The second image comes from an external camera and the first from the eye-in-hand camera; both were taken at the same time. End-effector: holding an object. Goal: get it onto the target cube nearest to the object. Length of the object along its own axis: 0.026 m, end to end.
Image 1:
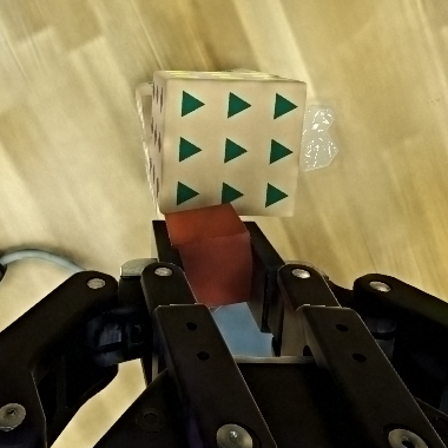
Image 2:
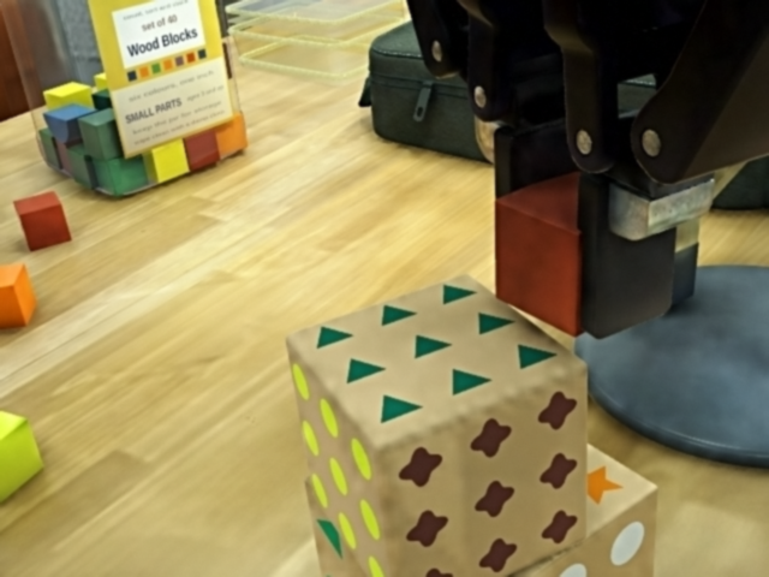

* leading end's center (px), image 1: (201, 237)
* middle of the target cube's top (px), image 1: (232, 150)
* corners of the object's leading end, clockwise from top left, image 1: (163, 213), (230, 201), (238, 261), (174, 272)
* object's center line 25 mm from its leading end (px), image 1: (215, 272)
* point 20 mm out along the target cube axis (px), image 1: (248, 164)
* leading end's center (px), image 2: (570, 298)
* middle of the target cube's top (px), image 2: (428, 345)
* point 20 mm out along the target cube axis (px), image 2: (421, 271)
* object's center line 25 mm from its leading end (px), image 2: (573, 201)
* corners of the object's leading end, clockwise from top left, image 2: (494, 298), (566, 263), (647, 298), (575, 339)
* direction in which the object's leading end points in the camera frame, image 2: [0.07, 0.87, 0.49]
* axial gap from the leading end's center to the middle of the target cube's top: 7 mm
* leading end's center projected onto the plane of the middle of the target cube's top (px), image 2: (570, 323)
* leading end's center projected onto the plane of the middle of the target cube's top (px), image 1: (198, 230)
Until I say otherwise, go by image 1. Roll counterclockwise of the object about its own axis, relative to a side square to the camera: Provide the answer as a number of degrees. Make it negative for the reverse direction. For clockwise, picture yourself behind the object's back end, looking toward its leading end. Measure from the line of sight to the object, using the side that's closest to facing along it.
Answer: -11
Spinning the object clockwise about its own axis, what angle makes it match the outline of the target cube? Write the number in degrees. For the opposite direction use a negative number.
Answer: 12
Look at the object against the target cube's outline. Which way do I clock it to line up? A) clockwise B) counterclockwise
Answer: A
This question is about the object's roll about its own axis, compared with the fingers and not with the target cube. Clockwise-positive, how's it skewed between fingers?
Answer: -11°
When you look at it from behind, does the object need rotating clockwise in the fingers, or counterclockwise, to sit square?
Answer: clockwise
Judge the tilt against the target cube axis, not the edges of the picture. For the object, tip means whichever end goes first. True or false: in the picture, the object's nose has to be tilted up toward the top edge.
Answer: False
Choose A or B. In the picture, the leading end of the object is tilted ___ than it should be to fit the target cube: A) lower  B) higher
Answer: B
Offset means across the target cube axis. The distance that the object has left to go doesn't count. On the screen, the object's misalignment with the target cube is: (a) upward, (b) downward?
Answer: (b) downward
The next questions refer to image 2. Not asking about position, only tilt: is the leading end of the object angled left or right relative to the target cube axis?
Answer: left
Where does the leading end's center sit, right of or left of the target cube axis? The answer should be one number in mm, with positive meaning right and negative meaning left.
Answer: 34
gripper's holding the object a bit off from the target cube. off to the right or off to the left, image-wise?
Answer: to the right
